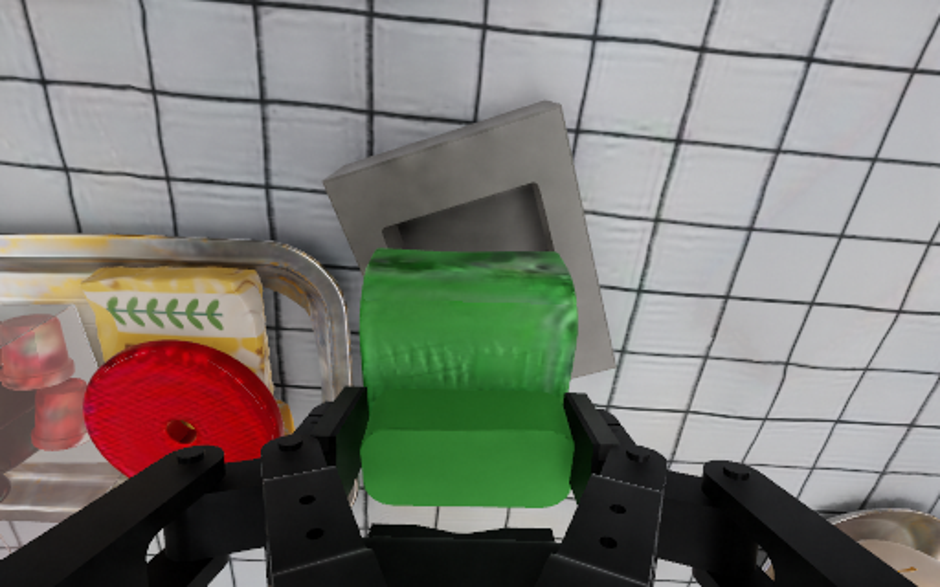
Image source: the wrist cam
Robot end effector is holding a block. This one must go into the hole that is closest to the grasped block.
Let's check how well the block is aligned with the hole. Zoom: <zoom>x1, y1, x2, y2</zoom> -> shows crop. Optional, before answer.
<zoom>280, 60, 660, 440</zoom>
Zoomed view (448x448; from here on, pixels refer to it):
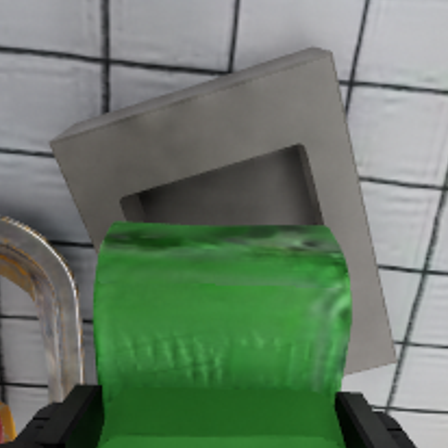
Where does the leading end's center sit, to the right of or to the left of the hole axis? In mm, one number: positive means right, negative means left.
-6.9
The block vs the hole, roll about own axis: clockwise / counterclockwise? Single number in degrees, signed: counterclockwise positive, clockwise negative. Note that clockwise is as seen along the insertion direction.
-18
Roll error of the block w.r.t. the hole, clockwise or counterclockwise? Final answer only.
clockwise
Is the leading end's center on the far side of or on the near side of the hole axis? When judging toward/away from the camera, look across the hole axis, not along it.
far side
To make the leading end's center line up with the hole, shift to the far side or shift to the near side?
near side
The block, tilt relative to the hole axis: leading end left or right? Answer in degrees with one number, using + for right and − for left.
+1
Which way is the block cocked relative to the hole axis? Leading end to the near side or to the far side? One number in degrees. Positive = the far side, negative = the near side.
+1
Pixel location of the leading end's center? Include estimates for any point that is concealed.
(218, 317)
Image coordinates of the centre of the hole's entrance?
(236, 256)
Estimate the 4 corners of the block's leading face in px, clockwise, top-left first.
(110, 219), (329, 224), (311, 402), (121, 398)
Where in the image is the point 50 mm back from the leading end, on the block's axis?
(216, 417)
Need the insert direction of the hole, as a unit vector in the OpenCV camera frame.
[-0.01, -0.41, 0.91]
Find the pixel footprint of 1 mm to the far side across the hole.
2.5
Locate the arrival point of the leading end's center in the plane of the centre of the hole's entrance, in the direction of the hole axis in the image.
(218, 272)
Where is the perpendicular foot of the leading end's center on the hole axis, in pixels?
(239, 299)
